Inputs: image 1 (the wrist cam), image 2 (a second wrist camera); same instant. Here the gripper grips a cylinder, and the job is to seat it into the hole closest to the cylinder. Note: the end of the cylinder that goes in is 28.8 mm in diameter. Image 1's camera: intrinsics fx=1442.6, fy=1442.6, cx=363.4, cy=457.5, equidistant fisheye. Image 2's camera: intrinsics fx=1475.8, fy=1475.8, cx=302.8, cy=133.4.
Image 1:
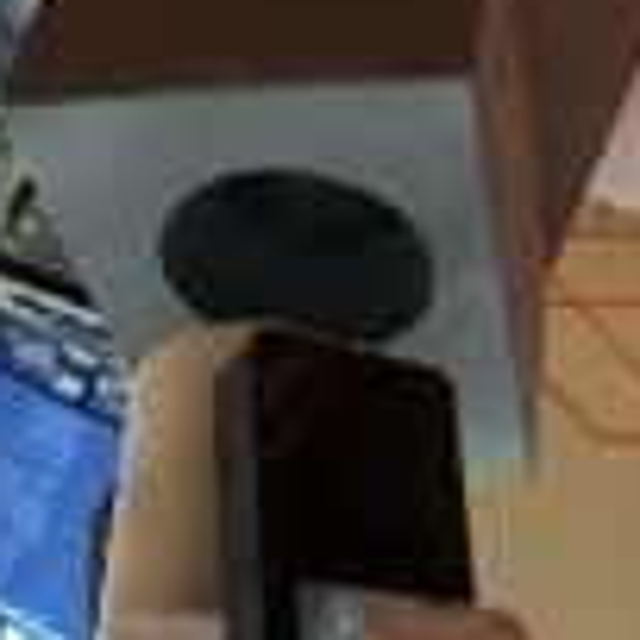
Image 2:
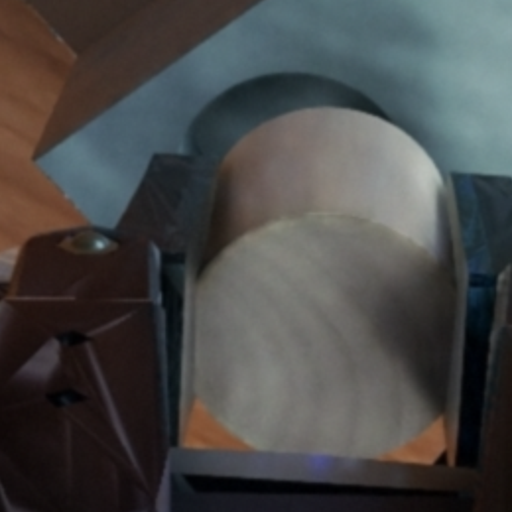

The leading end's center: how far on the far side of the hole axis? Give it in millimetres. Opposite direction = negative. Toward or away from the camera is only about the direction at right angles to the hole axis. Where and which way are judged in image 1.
5.1

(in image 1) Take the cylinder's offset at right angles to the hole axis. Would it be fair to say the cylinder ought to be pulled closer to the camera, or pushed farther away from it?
pulled

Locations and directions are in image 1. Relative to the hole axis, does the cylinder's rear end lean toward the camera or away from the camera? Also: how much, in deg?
2° away

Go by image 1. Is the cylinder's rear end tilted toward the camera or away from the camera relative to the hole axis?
Away
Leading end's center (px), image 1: (271, 401)
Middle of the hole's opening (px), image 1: (295, 269)
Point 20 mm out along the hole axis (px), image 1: (263, 426)
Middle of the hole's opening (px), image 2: (292, 178)
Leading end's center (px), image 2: (327, 219)
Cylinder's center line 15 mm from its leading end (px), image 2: (324, 277)
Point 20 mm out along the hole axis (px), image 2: (284, 260)
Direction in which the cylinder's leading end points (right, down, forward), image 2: [0.04, -0.36, 0.93]
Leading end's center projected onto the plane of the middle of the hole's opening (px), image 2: (330, 166)
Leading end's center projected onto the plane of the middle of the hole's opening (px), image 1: (292, 299)

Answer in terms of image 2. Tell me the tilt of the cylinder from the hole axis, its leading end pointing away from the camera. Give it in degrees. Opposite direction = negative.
5

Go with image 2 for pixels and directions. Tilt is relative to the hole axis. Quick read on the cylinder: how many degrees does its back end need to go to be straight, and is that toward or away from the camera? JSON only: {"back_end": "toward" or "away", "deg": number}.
{"back_end": "away", "deg": 5}
